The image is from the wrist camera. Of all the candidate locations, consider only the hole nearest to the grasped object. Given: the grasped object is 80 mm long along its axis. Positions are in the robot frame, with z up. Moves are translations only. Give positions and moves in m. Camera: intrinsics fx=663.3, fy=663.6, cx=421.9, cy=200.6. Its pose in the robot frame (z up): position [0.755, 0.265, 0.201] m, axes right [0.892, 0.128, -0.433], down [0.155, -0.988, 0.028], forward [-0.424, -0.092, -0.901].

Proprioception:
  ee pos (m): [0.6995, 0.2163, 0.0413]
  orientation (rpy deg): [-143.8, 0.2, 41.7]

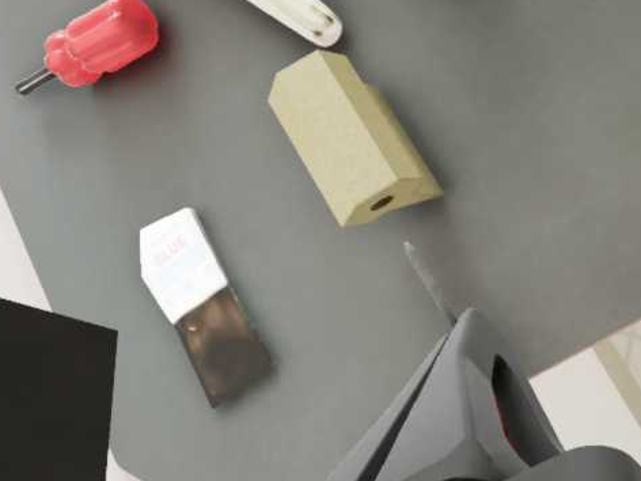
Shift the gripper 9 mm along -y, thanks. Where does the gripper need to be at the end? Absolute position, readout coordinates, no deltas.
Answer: [0.6995, 0.2073, 0.0413]

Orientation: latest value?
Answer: [-143.8, 0.2, 41.7]
